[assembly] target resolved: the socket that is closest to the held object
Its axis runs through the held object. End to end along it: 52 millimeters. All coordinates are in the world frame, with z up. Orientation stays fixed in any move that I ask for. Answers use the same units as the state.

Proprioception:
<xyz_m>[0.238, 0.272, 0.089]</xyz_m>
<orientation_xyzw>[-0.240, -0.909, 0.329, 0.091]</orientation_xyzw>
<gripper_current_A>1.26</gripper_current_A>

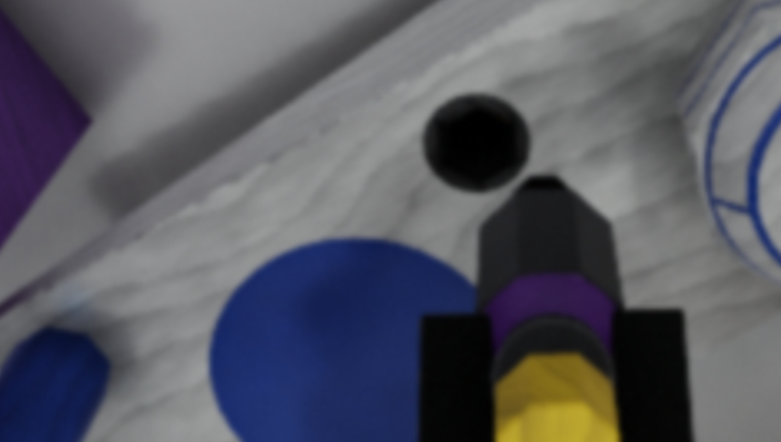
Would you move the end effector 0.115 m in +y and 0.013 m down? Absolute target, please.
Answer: [0.238, 0.387, 0.076]
